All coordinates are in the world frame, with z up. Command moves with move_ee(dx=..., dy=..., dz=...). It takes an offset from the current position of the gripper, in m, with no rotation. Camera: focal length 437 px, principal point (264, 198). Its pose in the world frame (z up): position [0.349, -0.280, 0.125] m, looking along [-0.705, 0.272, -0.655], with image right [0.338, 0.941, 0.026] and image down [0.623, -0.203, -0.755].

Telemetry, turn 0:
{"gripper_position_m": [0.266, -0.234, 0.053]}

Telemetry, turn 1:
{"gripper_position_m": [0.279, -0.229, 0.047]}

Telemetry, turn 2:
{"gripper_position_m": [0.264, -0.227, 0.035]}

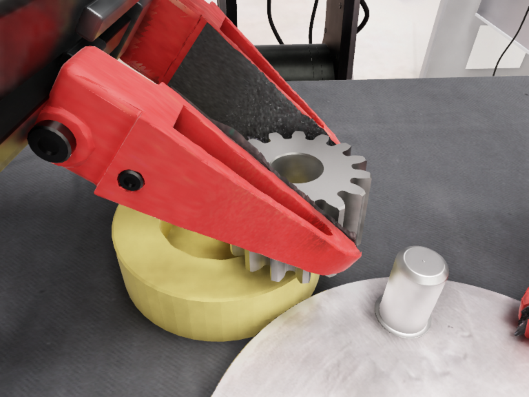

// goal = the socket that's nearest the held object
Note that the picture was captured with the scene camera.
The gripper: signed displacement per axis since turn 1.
[-0.015, 0.002, -0.012]
